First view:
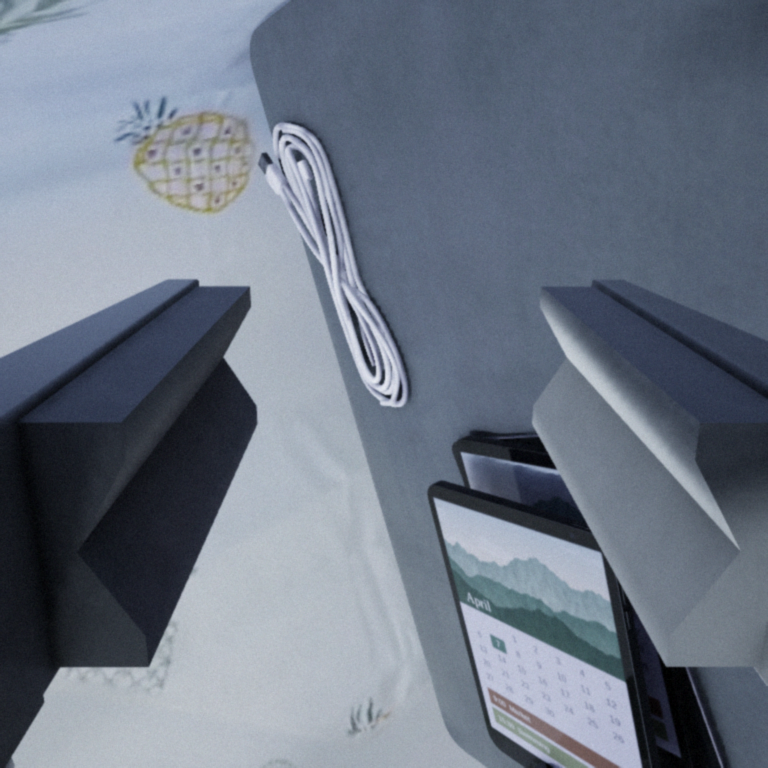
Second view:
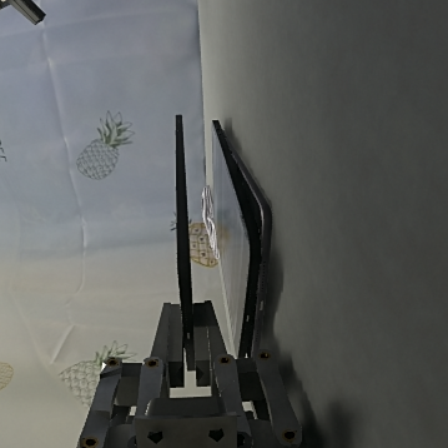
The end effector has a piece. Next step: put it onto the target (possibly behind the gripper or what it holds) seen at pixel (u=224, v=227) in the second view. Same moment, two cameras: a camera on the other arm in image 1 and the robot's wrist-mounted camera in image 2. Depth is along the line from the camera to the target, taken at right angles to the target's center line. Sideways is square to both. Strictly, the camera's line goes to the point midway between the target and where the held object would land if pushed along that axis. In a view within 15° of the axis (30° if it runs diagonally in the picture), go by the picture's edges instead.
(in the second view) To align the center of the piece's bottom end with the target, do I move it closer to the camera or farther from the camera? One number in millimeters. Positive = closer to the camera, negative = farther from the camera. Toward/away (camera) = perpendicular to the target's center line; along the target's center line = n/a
-16

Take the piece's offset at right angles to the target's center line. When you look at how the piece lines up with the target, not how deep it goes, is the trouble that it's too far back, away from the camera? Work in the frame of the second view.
No

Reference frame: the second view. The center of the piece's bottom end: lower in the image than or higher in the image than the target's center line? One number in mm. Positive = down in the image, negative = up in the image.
1

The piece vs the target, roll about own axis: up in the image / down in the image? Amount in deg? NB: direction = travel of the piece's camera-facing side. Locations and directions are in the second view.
2.7° down

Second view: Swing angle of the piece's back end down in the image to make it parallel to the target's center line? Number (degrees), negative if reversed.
0.8
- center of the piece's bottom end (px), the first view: (546, 655)
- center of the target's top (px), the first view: (564, 600)
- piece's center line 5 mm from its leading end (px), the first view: (540, 660)
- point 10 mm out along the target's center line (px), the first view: (553, 609)
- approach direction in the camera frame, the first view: [0.78, -0.36, 0.50]
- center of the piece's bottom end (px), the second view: (188, 231)
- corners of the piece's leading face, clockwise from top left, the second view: (182, 110), (188, 218), (191, 264), (196, 375)
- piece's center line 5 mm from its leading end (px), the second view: (182, 231)
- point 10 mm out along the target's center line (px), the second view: (213, 228)
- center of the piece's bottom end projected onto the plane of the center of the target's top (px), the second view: (226, 228)
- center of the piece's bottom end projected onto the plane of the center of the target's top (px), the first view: (582, 625)
